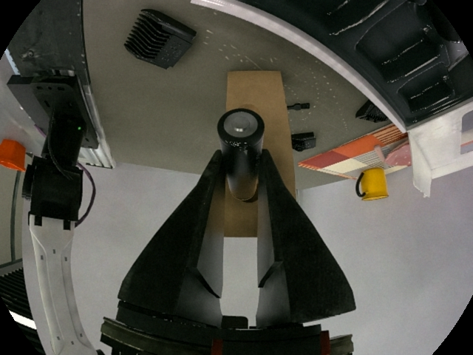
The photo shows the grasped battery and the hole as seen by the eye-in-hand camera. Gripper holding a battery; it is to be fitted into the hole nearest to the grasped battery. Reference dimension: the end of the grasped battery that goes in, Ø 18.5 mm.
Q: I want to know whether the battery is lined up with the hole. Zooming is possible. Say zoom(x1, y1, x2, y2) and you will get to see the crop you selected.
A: zoom(200, 120, 300, 220)
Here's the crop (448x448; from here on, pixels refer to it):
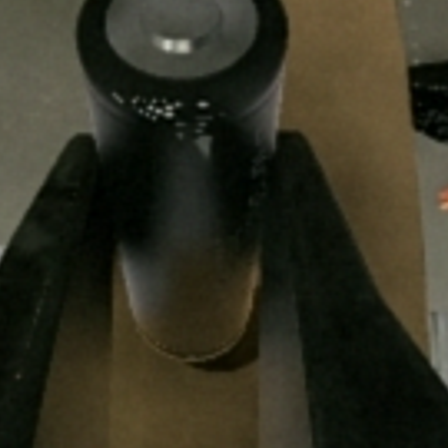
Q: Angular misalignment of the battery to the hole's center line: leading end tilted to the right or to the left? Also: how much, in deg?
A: Left, 1 degree
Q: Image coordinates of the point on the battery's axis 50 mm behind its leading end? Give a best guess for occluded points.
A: (185, 129)
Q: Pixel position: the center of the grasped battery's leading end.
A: (191, 305)
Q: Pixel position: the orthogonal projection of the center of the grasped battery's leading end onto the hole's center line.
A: (219, 306)
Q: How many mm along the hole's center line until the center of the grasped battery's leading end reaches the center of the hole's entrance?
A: Can't tell exactly when looking along the axis: roughly 0 to 12 mm. A side view would help.
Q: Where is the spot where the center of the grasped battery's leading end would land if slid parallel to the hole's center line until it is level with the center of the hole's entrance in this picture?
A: (191, 308)
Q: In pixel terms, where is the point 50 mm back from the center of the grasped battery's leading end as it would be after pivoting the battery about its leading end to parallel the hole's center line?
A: (174, 202)
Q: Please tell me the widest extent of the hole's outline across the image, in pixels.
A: 126 px
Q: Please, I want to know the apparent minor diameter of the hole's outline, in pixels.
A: 124 px
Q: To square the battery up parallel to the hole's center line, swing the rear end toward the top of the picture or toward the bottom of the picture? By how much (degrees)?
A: Down, 9 degrees
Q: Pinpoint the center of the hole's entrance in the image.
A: (219, 309)
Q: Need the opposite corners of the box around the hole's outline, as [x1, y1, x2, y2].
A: [156, 247, 281, 372]
